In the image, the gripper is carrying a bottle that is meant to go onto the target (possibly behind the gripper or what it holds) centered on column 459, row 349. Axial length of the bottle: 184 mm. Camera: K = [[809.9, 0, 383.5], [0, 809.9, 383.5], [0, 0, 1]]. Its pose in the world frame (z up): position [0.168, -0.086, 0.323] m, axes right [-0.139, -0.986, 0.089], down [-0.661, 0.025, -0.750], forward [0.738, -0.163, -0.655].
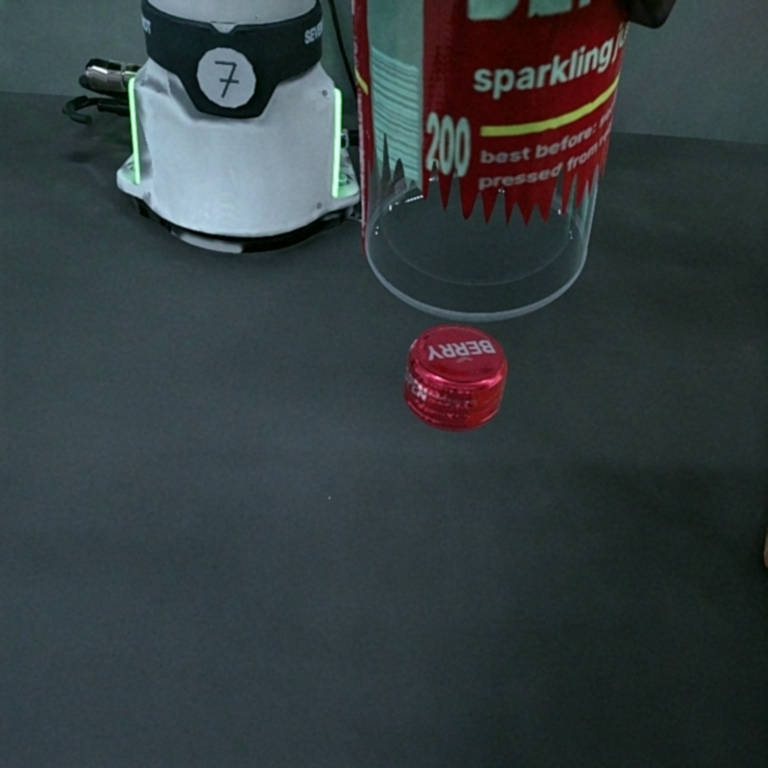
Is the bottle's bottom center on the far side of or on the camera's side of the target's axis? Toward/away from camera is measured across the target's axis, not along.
Camera's side
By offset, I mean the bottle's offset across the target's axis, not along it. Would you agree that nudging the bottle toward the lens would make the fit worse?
Yes
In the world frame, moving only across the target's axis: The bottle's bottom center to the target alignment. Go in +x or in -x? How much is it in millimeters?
+x, 2 mm
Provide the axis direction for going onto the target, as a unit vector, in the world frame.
[0.00, 0.00, -1.00]
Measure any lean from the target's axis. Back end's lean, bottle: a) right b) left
b
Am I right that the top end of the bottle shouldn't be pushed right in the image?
No
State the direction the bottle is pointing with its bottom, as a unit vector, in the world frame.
[0.15, -0.15, -0.98]
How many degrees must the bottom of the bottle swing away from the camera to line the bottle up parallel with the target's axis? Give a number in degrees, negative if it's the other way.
-11.2
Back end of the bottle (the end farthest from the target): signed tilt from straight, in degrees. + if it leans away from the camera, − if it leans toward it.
-11.2°
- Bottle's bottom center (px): (473, 252)
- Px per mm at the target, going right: 3.6
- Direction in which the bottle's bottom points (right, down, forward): [0.04, 0.63, 0.78]
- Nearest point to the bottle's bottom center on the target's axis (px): (479, 248)
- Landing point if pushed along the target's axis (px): (454, 353)
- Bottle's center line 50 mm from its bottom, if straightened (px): (513, 45)
